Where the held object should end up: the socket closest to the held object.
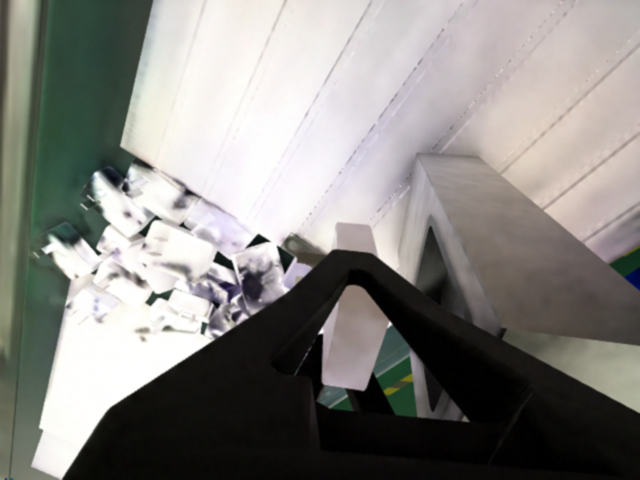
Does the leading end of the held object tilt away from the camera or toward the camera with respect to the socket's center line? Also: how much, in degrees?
10° away

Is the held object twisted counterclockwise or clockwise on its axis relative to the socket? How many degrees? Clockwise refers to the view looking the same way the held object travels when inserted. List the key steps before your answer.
Across its leading end, its midline runs from [358, 332] to [379, 256]
Matched to the socket, that would run from [358, 332] to [379, 257]
So it's rolled about 1° counterclockwise
Answer: 1° counterclockwise

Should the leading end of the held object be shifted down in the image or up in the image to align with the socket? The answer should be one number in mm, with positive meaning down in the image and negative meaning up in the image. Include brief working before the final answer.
Leading end at [367, 297], socket at [430, 307]
Gap along the axis ≈ 23.0 mm
Pushed straight in, it lands at [430, 305]
Its miss has a component of 1.5 px up in the image
Scale that way ≈ 2.77 px/mm
Offset = 1.5 / 2.77 = 0.5 mm
Answer: 0.5

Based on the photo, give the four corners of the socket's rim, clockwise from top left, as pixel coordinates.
[430, 221], [467, 326], [431, 418], [412, 297]

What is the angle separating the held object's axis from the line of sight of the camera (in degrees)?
78

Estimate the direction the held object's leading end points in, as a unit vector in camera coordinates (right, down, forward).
[0.99, 0.13, 0.03]

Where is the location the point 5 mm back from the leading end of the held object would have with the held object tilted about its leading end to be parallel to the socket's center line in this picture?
[354, 296]
